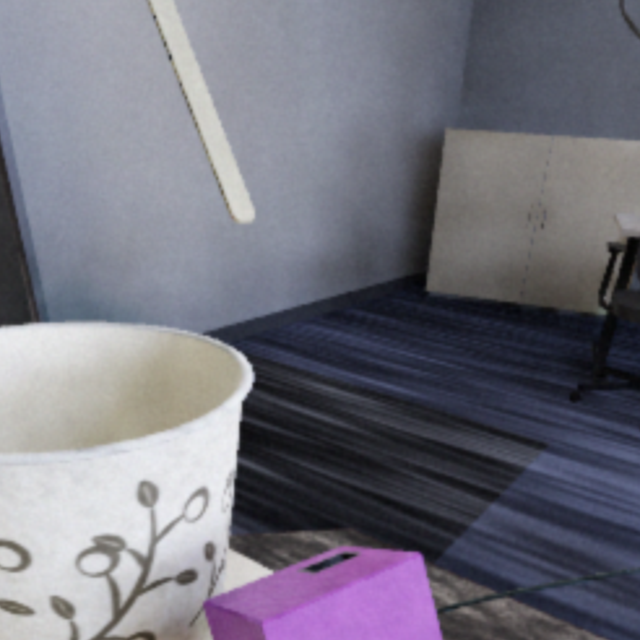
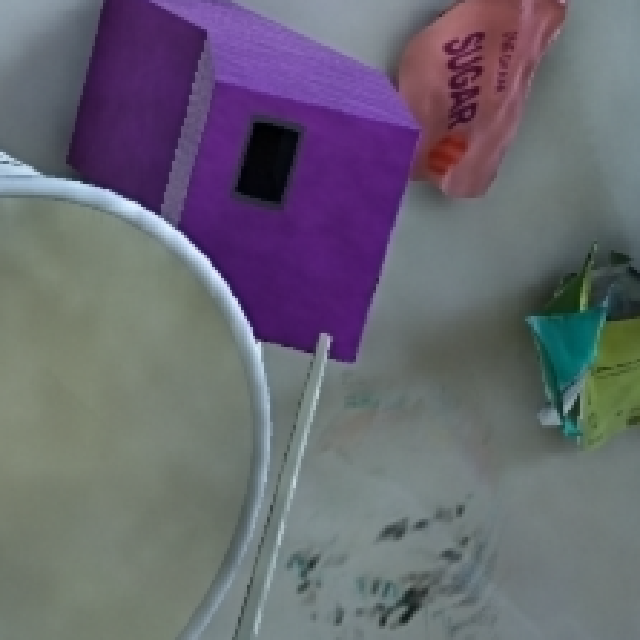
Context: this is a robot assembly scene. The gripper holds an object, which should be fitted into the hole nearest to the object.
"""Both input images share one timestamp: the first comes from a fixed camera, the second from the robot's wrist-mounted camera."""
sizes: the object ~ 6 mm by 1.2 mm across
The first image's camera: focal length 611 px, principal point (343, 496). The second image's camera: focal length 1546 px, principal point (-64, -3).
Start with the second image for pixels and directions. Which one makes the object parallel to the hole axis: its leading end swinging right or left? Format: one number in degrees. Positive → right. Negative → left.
-10.4
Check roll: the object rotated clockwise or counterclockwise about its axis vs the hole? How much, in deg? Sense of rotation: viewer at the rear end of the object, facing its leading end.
Counterclockwise, 3.7 degrees
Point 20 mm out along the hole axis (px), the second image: (277, 201)
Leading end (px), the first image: (245, 221)
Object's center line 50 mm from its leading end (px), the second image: (257, 591)
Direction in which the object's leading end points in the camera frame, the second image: [0.33, -0.14, 0.93]
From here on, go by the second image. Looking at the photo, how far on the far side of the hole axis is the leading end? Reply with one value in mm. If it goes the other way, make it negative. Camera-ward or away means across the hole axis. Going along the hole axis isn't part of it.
-2
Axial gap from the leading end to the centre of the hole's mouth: 79 mm
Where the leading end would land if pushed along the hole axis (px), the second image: (267, 152)
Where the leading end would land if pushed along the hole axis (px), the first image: (334, 559)
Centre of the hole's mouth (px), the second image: (267, 162)
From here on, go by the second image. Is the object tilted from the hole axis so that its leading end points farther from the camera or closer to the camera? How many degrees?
Farther, 4.6 degrees
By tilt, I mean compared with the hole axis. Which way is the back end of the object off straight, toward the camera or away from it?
Toward the camera, by 4.6°.
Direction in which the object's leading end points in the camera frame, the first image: [0.36, 0.93, -0.03]
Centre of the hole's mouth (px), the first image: (329, 562)
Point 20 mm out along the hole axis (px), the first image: (308, 480)
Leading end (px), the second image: (321, 354)
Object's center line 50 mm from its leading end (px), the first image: (165, 15)
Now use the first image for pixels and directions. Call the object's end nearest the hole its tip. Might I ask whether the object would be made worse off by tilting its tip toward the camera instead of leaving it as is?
Yes
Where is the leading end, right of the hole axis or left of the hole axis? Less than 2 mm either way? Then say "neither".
neither
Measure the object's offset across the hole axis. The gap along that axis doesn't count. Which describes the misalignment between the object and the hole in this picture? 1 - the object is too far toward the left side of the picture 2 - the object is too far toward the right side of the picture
2
